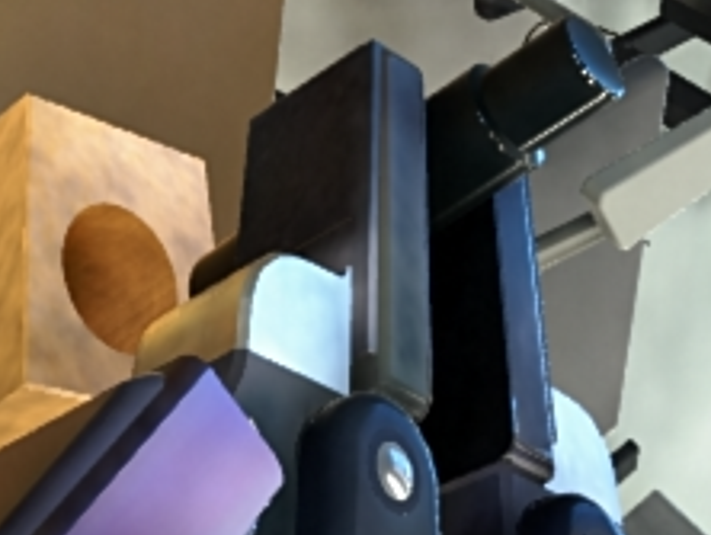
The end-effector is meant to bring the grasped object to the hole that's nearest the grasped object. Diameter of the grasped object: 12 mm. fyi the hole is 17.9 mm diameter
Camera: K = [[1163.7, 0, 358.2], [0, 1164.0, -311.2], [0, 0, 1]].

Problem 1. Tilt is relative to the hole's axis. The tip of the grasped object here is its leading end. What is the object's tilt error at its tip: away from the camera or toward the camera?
The tip is off by 1.5° away from the camera.

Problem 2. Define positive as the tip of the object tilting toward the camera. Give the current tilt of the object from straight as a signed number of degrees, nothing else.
-1.5

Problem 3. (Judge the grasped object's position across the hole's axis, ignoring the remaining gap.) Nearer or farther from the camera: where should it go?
nearer

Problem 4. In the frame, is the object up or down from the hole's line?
It's down from the line in the frame.
